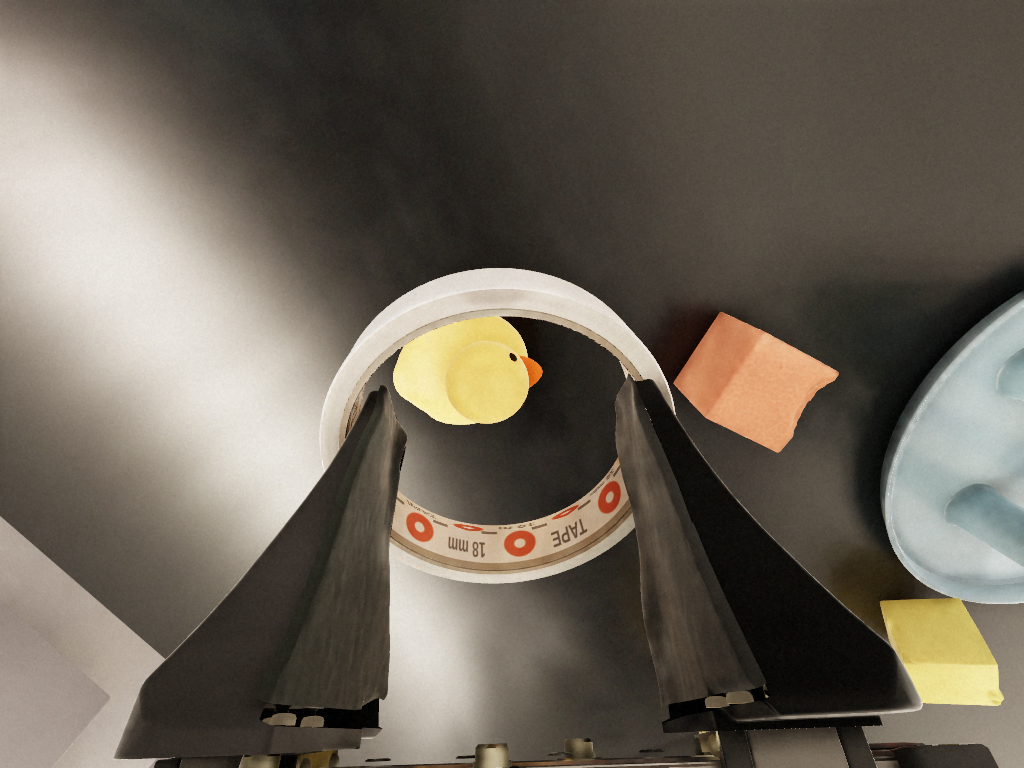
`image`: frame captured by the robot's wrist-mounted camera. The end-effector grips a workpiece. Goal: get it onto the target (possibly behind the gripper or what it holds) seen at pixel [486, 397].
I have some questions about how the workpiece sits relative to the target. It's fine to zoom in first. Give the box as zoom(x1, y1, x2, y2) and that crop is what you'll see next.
zoom(310, 210, 800, 700)
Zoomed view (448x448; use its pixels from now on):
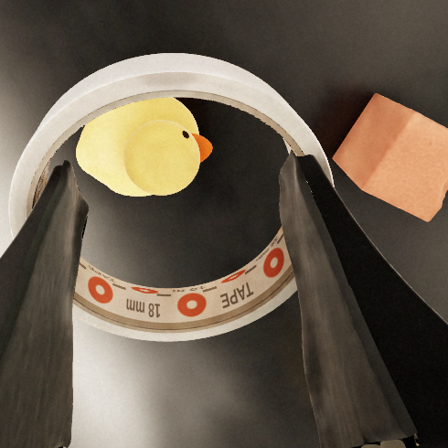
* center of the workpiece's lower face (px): (173, 195)
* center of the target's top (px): (161, 171)
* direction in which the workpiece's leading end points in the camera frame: [-0.08, -0.45, 0.89]
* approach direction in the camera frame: [-0.06, -0.36, 0.93]
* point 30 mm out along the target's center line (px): (161, 214)
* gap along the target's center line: 14.2 mm
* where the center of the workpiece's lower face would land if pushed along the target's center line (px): (172, 177)

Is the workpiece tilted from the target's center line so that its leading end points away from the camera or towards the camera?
towards

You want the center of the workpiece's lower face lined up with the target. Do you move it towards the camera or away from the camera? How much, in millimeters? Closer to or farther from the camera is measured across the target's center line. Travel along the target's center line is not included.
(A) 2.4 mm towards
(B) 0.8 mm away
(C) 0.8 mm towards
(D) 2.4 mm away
A

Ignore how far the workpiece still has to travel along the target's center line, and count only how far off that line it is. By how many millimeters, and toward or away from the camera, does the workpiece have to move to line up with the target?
2.4 mm toward the camera.
